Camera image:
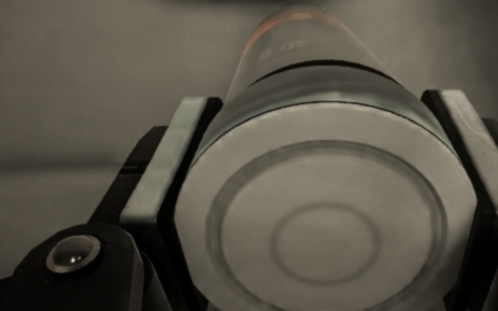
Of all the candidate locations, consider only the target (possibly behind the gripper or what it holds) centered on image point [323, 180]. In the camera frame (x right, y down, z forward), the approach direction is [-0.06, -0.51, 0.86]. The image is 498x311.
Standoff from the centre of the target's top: 6.7 mm
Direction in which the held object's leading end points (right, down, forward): [0.00, -0.59, 0.80]
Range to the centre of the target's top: 7.4 cm
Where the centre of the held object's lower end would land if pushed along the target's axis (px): x=319, y=175
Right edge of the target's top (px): x=440, y=158
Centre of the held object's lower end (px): x=323, y=193

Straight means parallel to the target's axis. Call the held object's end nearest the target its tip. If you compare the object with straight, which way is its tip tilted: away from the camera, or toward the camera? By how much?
Toward the camera, 5.2 degrees

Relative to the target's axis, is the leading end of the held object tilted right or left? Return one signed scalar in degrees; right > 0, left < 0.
+4.4

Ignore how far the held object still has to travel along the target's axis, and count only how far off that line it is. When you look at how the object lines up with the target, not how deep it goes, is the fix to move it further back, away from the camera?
Yes
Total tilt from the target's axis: 6.8 deg
